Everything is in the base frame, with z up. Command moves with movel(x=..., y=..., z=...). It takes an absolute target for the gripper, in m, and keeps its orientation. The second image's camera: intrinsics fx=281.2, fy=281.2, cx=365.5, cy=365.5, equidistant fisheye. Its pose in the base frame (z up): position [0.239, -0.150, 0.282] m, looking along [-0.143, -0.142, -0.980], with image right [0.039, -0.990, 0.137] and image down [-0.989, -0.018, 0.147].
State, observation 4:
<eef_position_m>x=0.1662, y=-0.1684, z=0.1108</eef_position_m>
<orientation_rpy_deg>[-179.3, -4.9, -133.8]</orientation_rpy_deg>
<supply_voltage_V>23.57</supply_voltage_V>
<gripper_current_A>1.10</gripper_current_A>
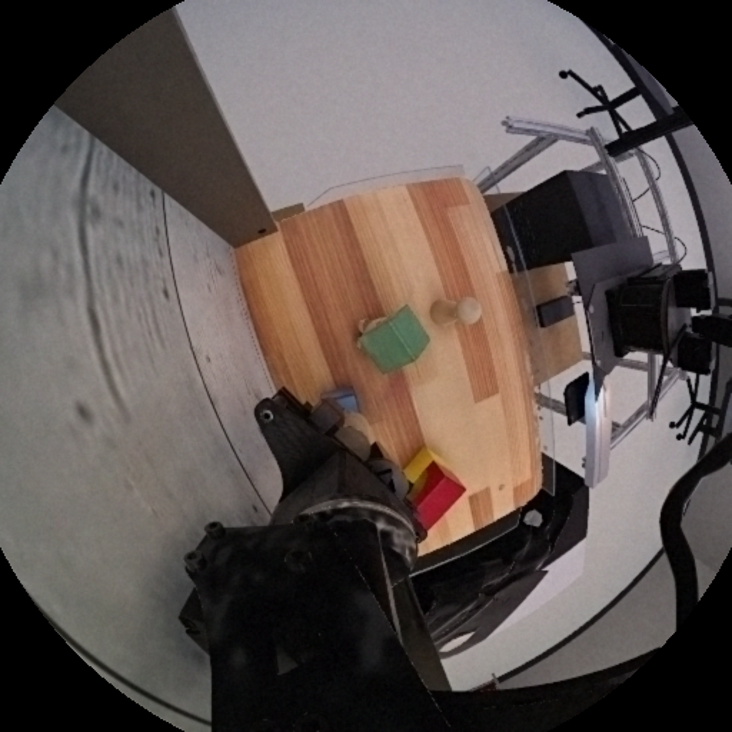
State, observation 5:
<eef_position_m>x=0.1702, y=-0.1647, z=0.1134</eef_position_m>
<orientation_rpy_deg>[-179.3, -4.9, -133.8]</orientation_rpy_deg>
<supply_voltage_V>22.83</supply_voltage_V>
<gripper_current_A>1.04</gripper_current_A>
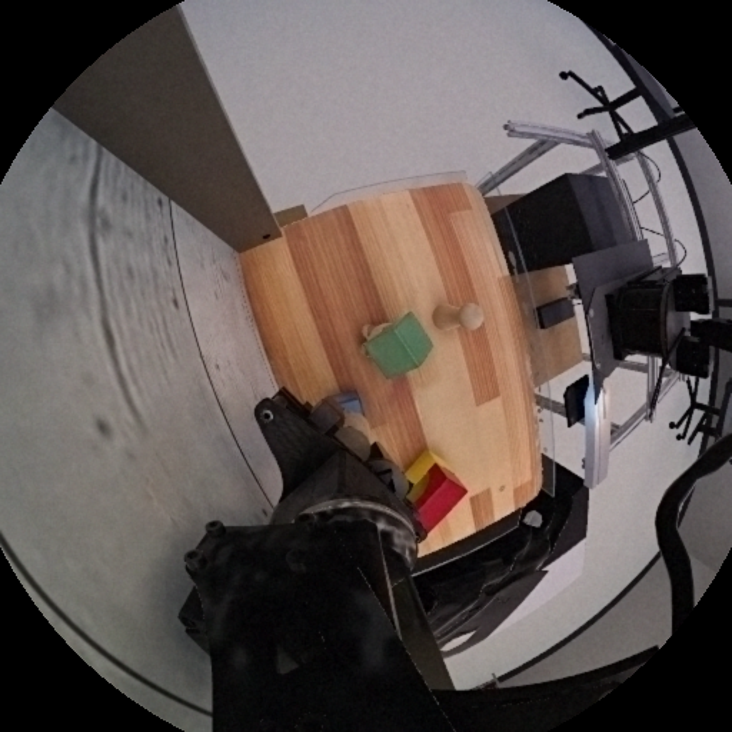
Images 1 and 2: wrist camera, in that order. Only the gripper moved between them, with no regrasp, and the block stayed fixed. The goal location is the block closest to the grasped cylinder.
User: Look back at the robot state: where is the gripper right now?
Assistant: x=0.1702, y=-0.1647, z=0.1134
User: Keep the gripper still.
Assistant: movel(x=0.1702, y=-0.1647, z=0.1134)
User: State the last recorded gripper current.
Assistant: 1.04 A
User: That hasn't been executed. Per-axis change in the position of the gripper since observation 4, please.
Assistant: x=0.0040, y=0.0037, z=0.0026
